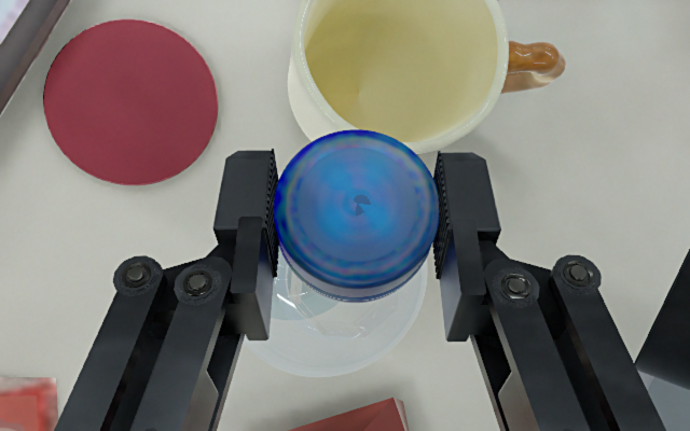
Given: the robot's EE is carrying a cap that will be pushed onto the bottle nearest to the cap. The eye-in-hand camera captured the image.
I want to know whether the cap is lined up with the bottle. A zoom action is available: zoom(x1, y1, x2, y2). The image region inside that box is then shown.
zoom(190, 30, 590, 430)
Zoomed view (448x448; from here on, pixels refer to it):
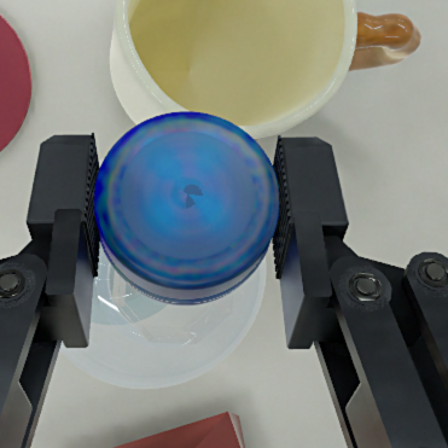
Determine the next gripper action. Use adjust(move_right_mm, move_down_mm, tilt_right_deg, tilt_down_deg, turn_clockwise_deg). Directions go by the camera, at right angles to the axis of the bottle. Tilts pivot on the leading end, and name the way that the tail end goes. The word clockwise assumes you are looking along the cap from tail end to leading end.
adjust(1.5, 13.3, 9, 16, 0)
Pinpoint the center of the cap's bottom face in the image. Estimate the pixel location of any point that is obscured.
(184, 222)
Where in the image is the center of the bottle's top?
(177, 285)
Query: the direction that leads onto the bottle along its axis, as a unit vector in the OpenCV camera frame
[-0.17, 0.01, 0.99]
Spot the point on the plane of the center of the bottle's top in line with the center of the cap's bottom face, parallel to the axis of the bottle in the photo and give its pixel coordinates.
(170, 221)
